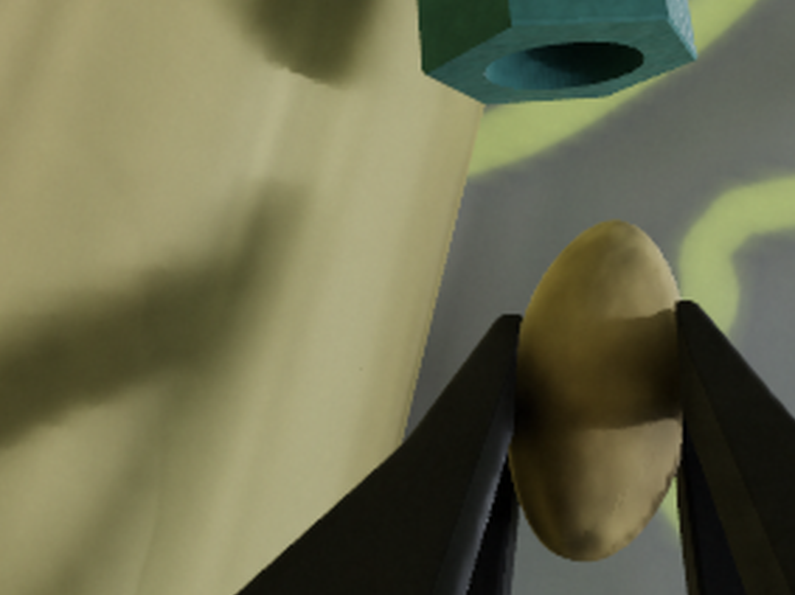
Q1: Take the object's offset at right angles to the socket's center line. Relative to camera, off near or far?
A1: Far

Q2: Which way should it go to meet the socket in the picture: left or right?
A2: Left

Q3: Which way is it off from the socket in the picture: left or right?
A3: Right

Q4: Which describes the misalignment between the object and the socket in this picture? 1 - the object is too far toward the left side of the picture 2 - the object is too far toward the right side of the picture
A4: 2

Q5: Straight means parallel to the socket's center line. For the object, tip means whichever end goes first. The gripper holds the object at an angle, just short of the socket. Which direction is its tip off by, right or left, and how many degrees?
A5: Right, 13.3 degrees

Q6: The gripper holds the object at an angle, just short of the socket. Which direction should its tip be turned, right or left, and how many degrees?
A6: Left, 13.3 degrees

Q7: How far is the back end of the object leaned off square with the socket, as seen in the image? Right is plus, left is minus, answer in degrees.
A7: -13.3°

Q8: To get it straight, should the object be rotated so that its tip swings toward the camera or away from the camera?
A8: Toward the camera

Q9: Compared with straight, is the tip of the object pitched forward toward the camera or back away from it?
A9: The tip is pitched back away from the camera.

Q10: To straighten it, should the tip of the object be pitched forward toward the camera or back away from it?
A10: The tip should be pitched forward toward the camera.
